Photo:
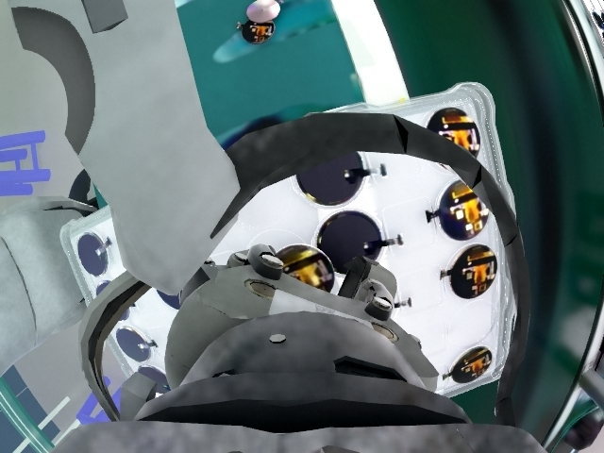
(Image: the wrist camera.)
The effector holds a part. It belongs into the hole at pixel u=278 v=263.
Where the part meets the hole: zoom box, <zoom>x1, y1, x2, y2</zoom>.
<zoom>180, 170, 390, 380</zoom>
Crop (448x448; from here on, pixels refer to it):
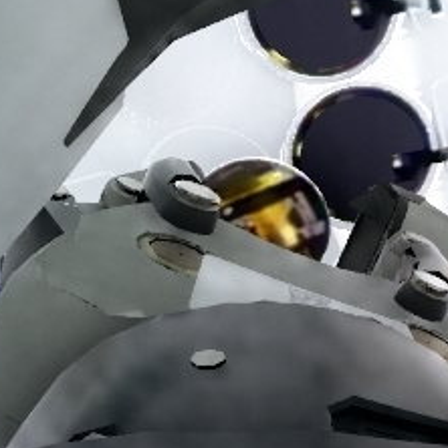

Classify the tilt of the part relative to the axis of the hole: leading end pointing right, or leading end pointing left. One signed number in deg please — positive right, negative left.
1

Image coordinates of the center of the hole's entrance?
[209, 199]

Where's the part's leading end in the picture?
[257, 225]

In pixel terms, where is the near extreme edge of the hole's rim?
[231, 131]

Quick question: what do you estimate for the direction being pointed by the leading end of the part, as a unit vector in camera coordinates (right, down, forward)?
[0.11, -0.23, 0.97]

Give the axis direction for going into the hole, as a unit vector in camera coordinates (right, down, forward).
[0.08, -0.21, 0.97]

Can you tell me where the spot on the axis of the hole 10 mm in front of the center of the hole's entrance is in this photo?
[203, 209]

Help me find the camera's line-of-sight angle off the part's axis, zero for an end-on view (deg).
25

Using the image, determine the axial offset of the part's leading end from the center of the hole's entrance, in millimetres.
9.3

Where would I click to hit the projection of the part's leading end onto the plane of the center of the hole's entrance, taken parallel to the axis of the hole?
[259, 214]
